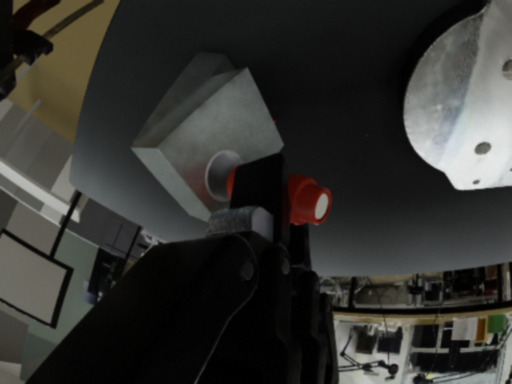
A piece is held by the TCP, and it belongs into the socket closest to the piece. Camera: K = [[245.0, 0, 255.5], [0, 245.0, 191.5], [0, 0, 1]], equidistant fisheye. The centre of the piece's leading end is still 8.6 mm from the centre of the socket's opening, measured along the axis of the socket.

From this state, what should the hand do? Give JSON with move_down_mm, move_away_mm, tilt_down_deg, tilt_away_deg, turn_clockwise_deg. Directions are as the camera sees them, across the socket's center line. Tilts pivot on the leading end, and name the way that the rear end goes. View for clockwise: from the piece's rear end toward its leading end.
{"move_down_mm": -2.1, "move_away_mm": -2.8, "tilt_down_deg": -4, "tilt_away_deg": 2, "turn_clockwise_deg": 0}
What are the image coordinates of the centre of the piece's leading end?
(241, 183)
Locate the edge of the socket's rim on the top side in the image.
(230, 152)
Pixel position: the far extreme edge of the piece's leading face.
(255, 185)
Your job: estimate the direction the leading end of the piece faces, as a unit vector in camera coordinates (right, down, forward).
[-0.71, -0.22, 0.67]
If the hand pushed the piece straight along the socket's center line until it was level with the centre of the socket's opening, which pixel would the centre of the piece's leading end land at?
(229, 180)
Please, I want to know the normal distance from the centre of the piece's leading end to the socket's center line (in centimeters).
0.35 cm
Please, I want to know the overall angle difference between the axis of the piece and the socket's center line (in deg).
4.4°
